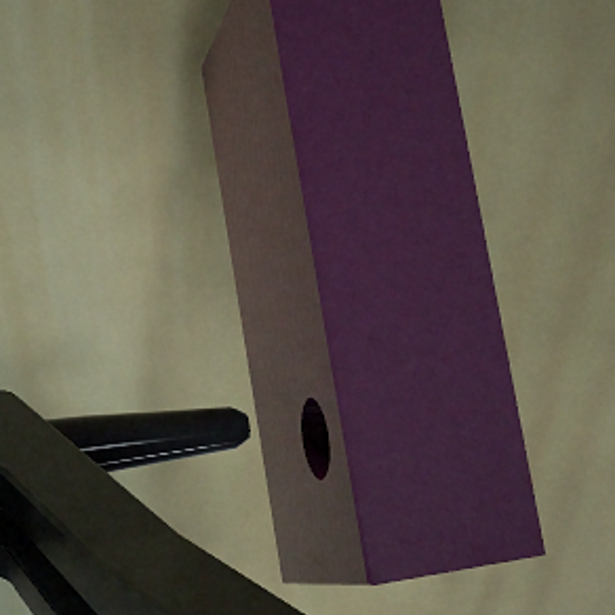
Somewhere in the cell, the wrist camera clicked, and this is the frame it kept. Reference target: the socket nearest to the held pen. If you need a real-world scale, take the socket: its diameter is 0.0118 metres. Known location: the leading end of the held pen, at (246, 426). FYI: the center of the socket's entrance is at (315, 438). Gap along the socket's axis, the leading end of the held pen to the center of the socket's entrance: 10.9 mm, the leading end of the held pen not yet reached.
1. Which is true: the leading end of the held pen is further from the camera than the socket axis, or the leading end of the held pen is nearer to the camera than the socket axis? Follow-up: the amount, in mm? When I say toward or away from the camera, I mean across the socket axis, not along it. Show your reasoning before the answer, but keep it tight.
Leading end at (246, 426), socket at (315, 438)
Gap along the axis ≈ 10.9 mm
Pushed straight in, it lands at (321, 416)
Its miss has a component of 9.4 px nearer to the camera
Scale that way ≈ 2.31 px/mm
Offset = 9.4 / 2.31 = 4.1 mm
Answer: 4.1 mm nearer
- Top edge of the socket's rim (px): (309, 397)
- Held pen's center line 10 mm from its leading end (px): (175, 434)
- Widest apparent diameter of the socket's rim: 83 px
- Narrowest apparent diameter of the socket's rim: 27 px
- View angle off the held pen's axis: 75 degrees
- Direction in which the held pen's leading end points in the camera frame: [0.96, -0.11, 0.27]
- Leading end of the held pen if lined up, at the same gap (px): (242, 448)
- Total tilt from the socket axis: 0 degrees
